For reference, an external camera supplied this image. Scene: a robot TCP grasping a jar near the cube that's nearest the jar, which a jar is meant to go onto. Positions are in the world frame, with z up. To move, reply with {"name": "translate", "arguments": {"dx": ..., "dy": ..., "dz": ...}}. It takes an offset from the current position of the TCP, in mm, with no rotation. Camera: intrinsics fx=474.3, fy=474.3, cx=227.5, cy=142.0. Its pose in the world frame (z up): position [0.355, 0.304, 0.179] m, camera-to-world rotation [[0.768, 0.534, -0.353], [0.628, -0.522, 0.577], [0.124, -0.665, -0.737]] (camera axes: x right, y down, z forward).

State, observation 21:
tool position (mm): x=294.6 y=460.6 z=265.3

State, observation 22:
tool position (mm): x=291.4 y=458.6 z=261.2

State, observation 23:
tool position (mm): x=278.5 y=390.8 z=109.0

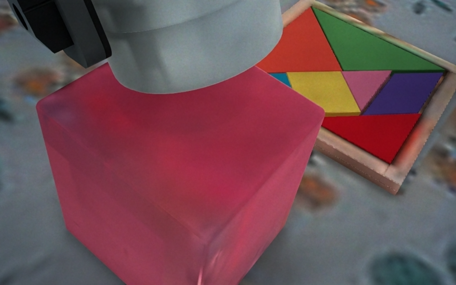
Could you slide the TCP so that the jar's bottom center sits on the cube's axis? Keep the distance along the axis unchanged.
{"name": "translate", "arguments": {"dx": -0.3, "dy": -0.3, "dz": 0.0}}
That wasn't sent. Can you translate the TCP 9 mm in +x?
{"name": "translate", "arguments": {"dx": 9.0, "dy": 0.0, "dz": 0.0}}
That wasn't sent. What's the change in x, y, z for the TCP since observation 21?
x=-16.1 y=-69.8 z=-156.3
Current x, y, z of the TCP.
x=278.5 y=390.8 z=109.0
